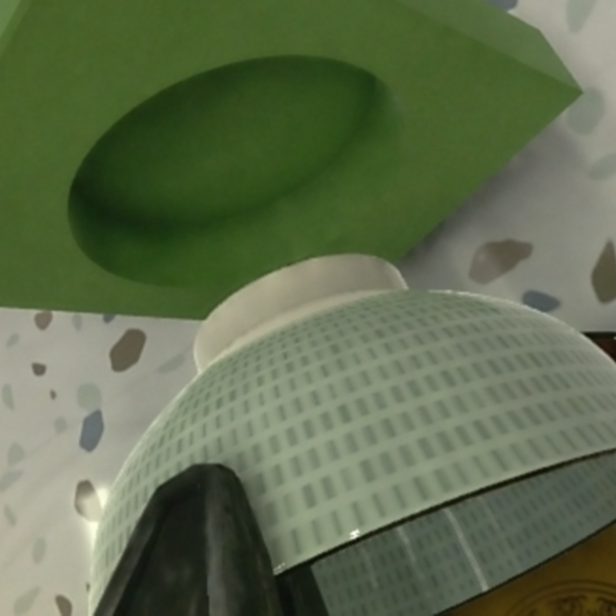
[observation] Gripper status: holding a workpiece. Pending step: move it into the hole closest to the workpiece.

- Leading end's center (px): (300, 319)
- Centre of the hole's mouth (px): (247, 188)
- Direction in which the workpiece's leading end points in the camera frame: [-0.35, -0.78, 0.51]
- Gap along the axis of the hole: 35.1 mm
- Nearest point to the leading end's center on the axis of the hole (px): (295, 313)
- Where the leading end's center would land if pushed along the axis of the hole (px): (252, 195)
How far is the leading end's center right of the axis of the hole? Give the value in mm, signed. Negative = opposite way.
0.5
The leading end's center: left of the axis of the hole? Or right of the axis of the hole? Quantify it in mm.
Right, 0.5 mm
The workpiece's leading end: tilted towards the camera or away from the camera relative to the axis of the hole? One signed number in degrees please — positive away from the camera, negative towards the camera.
1.0
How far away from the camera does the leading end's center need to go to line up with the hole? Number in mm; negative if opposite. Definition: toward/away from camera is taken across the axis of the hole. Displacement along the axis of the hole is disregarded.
-3.4
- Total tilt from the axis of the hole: 1.0 degrees
